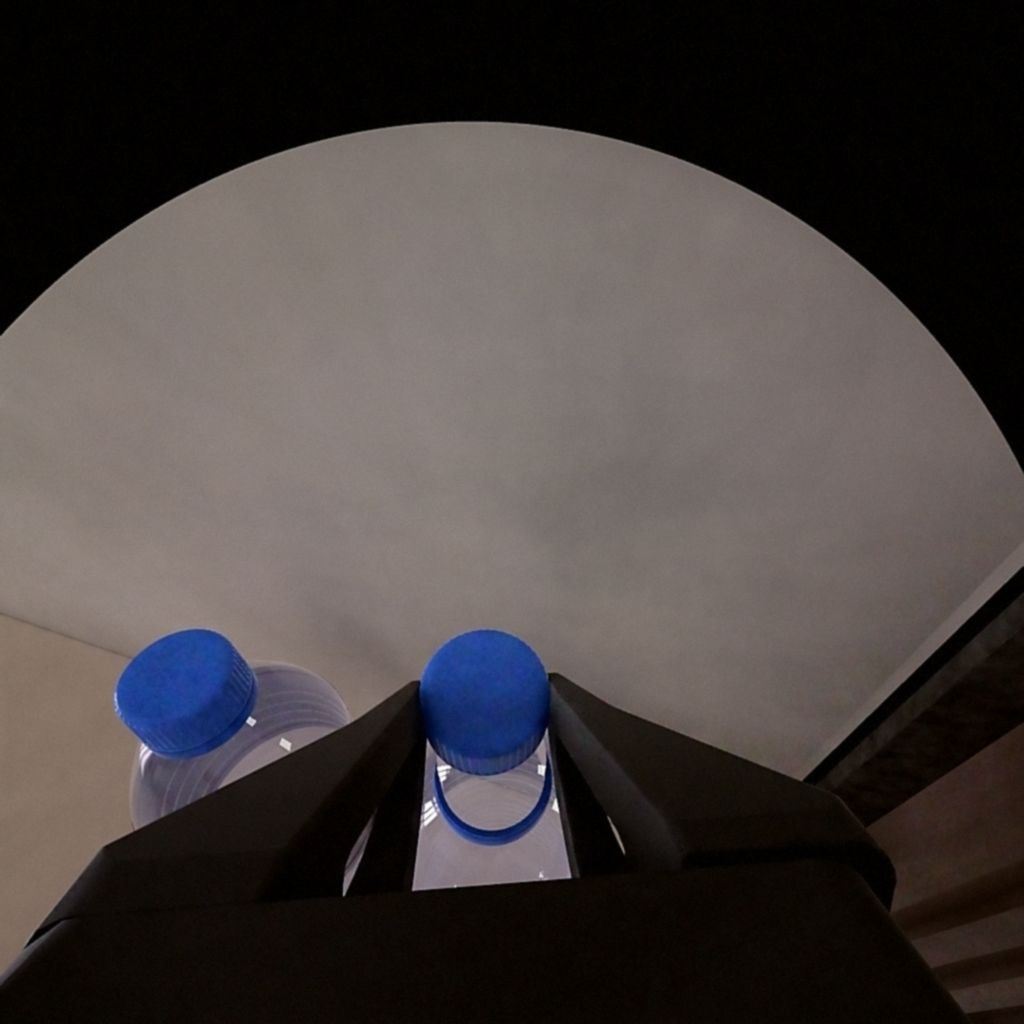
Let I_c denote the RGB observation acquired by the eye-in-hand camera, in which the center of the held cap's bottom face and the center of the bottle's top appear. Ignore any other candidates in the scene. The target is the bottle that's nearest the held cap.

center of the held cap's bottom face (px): [486, 707]
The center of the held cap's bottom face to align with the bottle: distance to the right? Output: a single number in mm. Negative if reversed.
+1
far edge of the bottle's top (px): [488, 702]
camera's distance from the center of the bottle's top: 13.6 cm
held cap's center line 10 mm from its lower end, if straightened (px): [484, 686]
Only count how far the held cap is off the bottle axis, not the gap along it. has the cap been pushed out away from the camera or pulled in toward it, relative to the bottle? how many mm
pushed out away from the camera, 8 mm
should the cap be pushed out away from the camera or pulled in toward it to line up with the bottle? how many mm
pulled in toward the camera, 8 mm
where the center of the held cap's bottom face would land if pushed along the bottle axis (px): [487, 723]
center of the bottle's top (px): [491, 754]
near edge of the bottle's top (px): [495, 815]
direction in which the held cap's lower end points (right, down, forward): [-0.01, 0.63, 0.77]
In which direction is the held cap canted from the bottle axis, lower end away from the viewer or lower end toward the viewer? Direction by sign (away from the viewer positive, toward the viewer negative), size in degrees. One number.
+7.2
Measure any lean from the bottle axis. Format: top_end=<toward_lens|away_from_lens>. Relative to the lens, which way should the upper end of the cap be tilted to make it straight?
top_end=away_from_lens
